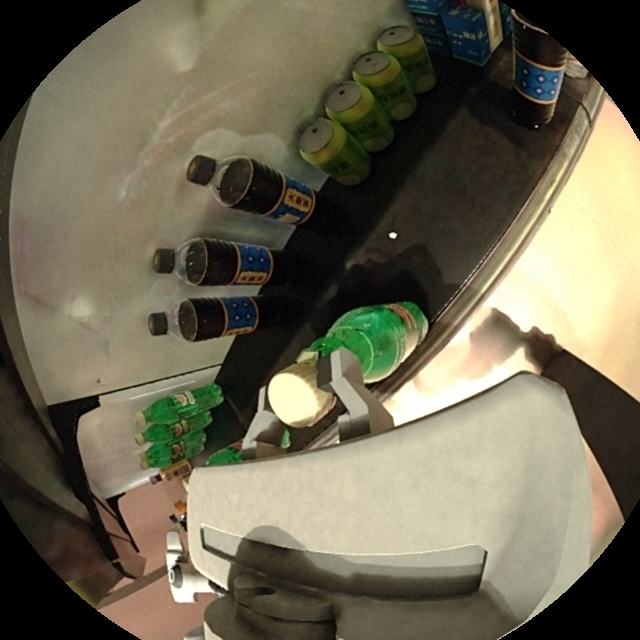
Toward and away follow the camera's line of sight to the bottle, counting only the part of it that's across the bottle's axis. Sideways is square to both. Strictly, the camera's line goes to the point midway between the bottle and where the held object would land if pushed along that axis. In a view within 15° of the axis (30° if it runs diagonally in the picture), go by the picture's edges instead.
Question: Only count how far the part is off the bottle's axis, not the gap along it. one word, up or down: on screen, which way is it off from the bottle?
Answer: down
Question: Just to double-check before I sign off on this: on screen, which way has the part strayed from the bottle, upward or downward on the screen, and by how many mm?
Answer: Downward, 8.3 mm
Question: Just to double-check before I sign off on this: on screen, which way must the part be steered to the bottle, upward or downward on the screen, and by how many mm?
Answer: Upward, 8.3 mm
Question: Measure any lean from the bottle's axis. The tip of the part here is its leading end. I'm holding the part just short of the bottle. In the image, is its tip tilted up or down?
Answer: Up
